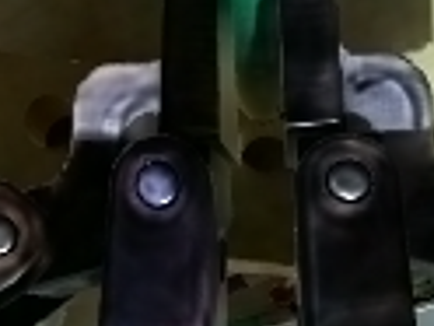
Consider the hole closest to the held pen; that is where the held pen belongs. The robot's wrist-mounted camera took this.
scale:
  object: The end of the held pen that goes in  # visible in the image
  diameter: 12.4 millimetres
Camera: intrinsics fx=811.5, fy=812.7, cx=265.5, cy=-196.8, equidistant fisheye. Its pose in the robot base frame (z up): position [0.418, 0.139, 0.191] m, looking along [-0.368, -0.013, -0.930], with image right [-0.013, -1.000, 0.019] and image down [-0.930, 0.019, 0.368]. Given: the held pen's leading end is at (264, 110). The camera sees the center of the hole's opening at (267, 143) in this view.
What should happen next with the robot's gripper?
Tilt the held pen's back end 4° toward the bottom of the picture, pivoting on its leading end. Move the held pen 0.7 mm to the right and 6.9 mm toward the bottom of the picture. Then guide it straight in.
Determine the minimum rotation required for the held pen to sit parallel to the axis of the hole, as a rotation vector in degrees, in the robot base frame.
[1, -4, -1]
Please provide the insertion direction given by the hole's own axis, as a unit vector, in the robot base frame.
[-0.85, 0.00, -0.53]
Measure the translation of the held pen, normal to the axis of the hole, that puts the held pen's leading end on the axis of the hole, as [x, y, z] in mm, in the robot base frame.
[-3.7, -0.6, 5.9]
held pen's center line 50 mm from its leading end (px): (255, 16)
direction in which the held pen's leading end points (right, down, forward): [0.03, 0.65, 0.76]
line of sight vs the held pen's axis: 19°
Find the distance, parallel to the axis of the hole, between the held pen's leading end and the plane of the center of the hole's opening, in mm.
Unclear when looking along the axis: probably 0 to 11 mm. A look from the side would settle it.
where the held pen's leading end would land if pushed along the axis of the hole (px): (264, 114)
